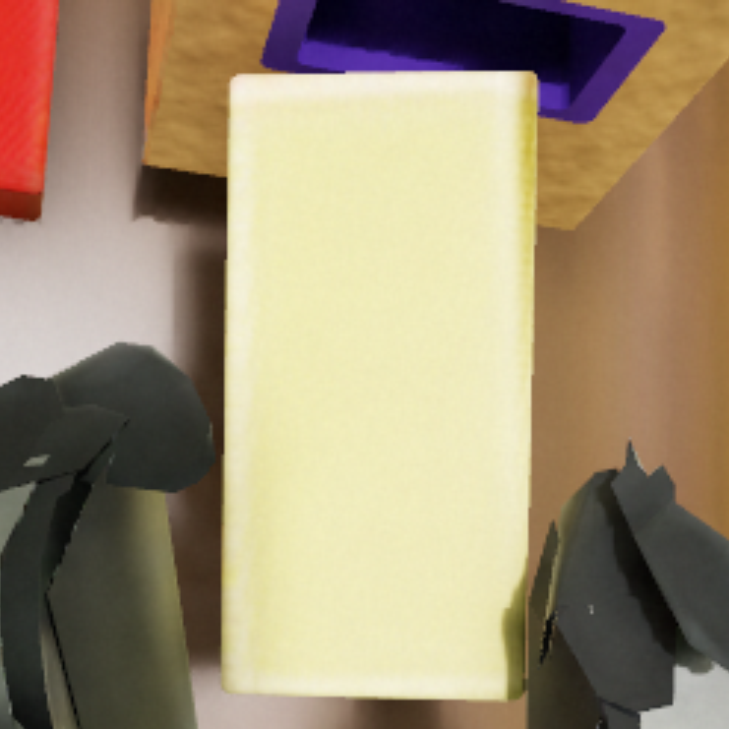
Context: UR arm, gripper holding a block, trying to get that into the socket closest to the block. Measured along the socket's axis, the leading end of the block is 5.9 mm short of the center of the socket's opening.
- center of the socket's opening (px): [457, 45]
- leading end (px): [386, 98]
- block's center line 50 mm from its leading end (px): [376, 596]
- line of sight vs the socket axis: 56°
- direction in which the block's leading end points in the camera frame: [0.02, -1.00, -0.03]
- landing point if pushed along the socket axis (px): [387, 45]

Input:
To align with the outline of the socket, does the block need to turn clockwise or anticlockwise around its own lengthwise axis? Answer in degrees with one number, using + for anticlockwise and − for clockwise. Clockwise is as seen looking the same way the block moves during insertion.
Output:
-19

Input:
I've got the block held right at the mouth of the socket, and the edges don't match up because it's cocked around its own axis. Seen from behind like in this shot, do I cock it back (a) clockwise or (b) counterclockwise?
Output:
a

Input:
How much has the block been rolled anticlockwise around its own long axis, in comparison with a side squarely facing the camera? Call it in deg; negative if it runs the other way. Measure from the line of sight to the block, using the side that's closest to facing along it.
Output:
4

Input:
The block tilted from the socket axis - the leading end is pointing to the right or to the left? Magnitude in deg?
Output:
0°

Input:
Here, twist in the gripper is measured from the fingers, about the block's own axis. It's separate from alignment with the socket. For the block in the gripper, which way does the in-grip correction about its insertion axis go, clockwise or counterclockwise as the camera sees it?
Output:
clockwise

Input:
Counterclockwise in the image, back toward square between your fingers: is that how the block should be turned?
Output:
No

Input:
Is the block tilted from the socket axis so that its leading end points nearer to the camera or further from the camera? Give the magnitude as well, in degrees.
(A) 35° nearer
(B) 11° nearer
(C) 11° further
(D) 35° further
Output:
B

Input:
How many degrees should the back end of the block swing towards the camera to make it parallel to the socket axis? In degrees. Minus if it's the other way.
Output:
11

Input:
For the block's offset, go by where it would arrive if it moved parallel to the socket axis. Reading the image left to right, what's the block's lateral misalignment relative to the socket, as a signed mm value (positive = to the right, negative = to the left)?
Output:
-7.1 mm

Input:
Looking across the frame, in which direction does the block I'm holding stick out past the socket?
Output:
To the left.
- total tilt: 11°
